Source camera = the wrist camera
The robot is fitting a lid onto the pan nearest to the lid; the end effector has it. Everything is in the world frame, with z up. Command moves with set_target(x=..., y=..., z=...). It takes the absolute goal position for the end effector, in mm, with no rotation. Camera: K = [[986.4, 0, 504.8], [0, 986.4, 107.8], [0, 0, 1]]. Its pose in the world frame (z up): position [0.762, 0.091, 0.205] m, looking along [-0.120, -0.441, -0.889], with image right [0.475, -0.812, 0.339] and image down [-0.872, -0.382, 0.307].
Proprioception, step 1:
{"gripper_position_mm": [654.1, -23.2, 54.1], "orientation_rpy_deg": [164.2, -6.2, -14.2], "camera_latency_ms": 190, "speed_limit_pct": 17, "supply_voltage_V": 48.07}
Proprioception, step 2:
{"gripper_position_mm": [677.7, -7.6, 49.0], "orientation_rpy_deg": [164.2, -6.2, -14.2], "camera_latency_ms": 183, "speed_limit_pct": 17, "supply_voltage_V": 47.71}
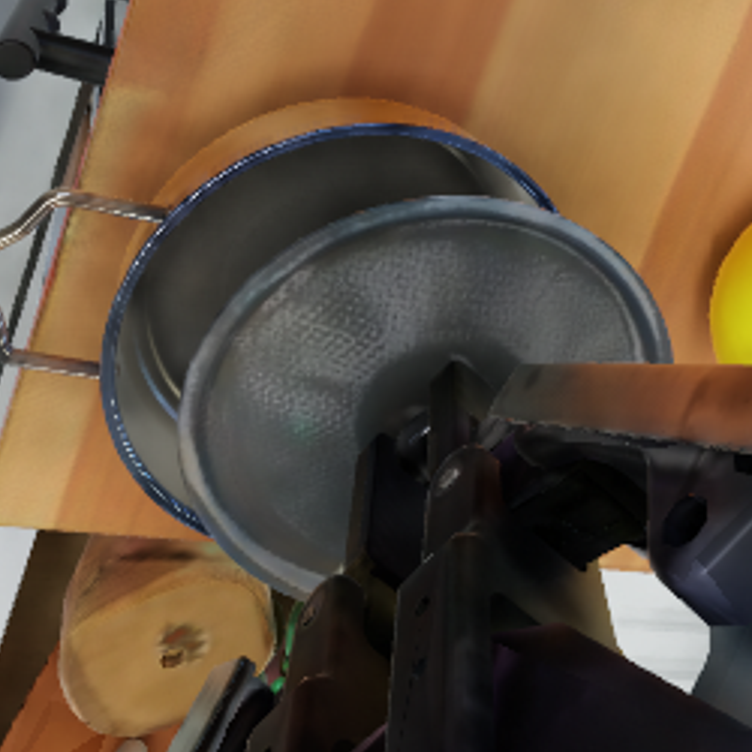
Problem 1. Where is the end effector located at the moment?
[677.7, -7.6, 49.0]

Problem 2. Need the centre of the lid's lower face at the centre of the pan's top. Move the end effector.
set_target(x=680.2, y=7.8, z=37.5)
